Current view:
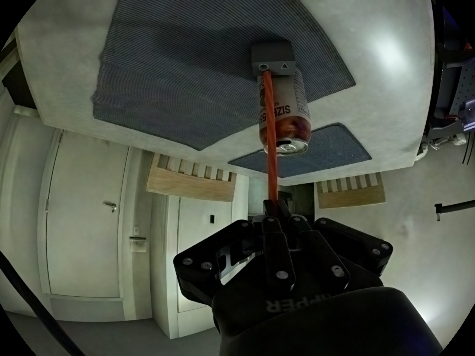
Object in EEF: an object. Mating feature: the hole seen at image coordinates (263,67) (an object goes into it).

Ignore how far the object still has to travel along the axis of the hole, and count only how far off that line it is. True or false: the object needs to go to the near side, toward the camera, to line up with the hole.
True

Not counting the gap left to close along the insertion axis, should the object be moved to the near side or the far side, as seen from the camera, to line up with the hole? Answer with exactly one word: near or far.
near

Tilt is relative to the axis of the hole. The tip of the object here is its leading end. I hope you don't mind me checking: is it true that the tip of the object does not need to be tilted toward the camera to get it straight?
Yes

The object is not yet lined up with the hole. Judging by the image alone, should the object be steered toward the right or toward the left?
Toward the left

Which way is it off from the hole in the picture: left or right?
Right

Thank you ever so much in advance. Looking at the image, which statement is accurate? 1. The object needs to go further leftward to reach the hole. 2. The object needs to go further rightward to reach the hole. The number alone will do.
1
